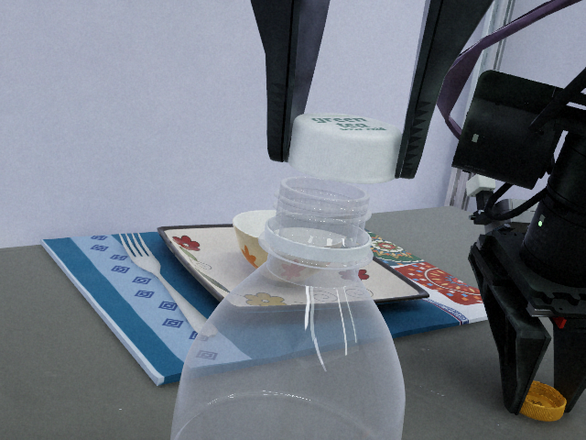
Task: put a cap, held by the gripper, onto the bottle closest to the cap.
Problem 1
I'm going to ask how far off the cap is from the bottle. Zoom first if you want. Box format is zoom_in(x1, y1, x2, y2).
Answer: zoom_in(240, 30, 450, 240)
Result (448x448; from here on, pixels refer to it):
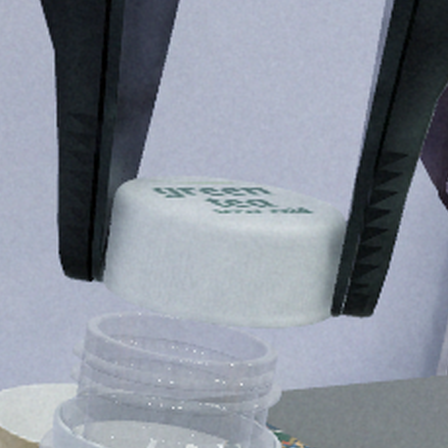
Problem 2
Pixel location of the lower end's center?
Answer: (218, 292)
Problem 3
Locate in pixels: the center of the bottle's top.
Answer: (182, 336)
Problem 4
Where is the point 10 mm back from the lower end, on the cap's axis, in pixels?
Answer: (229, 217)
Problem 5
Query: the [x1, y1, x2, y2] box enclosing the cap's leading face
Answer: [102, 261, 334, 328]
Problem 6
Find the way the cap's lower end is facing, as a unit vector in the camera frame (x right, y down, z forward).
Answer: [-0.11, 0.93, 0.34]
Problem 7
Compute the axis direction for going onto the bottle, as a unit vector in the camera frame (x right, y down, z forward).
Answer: [-0.14, 0.95, 0.28]
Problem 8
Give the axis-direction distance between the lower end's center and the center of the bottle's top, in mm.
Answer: 5.3 mm
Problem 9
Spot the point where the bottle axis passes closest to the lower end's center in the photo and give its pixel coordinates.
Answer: (189, 295)
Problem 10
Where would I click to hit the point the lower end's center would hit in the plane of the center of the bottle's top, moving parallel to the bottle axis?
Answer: (211, 332)
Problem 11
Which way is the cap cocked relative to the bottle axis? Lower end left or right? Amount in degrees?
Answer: right, 1°
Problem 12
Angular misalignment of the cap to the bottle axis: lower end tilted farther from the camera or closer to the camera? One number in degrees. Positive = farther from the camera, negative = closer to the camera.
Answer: 4
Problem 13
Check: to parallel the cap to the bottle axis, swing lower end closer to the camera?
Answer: yes
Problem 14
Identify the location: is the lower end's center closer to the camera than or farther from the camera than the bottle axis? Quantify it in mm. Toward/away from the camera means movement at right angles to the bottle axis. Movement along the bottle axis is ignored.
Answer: farther, 4.7 mm
